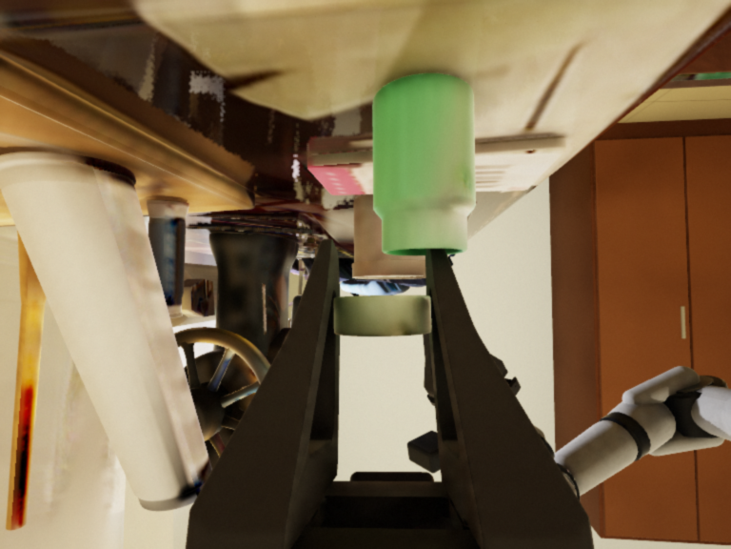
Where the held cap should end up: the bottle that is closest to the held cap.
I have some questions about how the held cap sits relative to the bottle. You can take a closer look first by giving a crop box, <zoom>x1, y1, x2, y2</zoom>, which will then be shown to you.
<zoom>260, 90, 560, 390</zoom>
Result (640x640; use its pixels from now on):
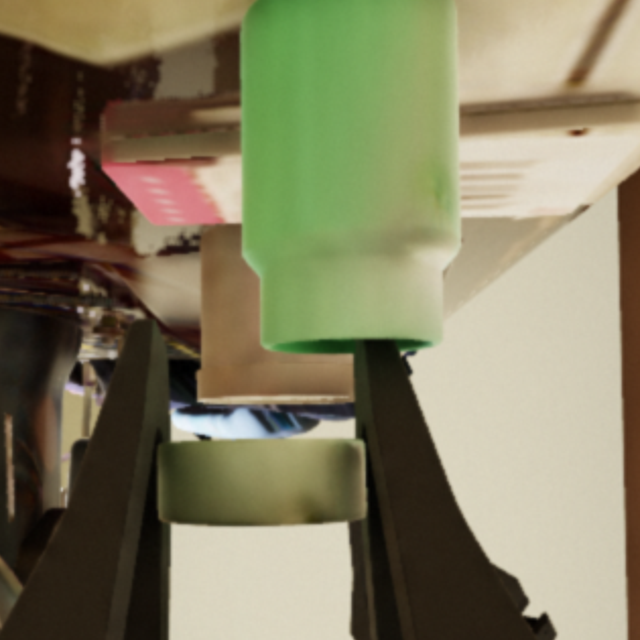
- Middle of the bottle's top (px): [350, 347]
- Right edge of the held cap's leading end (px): [364, 439]
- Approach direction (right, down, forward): [0.00, -1.00, 0.04]
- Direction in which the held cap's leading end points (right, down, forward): [-0.02, -1.00, 0.08]
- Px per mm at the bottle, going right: 7.3
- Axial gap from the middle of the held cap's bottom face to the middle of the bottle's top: 13 mm
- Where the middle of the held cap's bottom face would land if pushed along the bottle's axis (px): [259, 350]
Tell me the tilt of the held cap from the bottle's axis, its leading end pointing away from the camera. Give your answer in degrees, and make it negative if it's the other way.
+2
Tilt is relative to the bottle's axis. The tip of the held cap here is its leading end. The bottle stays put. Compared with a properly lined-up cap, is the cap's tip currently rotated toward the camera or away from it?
The tip is rotated 2° away from the camera.
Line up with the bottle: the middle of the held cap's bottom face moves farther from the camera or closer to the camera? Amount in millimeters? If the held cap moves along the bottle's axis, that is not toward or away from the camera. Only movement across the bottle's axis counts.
Can't tell exactly from this view: probably between 12 mm closer and 1 mm closer. A closer look or another angle would help.
